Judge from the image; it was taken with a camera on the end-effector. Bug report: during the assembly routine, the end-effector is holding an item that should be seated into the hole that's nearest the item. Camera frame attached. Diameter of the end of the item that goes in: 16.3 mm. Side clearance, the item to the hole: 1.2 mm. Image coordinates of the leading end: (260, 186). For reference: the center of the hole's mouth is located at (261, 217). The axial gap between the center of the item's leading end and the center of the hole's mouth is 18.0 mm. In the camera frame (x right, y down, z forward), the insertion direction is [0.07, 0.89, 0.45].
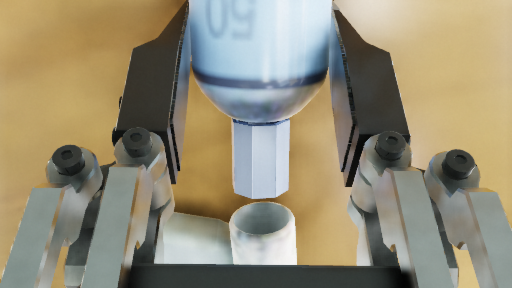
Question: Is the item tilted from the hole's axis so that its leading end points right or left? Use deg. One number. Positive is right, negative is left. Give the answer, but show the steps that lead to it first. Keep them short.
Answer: Leading end at (260, 186)
50 mm back along its center line: (260, 20)
If it were straight, that would be at (247, 25)
The difference has a component of 13.6 px right
At about 3.7 px/mm, that's 13.6 / 3.7 = 3.7 mm
Its tail end leans asin(3.7 / 50) = 4° that way, so its leading end points left
Final answer: -4
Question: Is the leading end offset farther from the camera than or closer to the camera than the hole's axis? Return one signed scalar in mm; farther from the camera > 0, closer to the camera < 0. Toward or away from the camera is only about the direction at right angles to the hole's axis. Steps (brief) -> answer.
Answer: Leading end at (260, 186), hole at (261, 217)
Gap along the axis ≈ 18.0 mm
Pushed straight in, it lands at (263, 234)
Its miss has a component of 16.9 px closer to the camera
Scale that way ≈ 1.77 px/mm
Offset = 16.9 / 1.77 = 9.5 mm
Final answer: -9.5
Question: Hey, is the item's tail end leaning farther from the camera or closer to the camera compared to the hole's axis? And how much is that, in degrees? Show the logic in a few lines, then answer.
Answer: If it were straight, the item would be seen about 59° from end-on
It's seen about 66° from end-on
Its tail end leans 66 - 59 = 7° farther from the camera, so its leading end points closer to the camera
Final answer: Farther, 7°
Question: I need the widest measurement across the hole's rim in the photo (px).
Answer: 56 px
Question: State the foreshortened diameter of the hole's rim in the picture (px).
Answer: 32 px
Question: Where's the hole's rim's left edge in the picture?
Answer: (233, 220)
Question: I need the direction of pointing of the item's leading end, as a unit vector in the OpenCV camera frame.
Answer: [0.00, 0.94, 0.33]
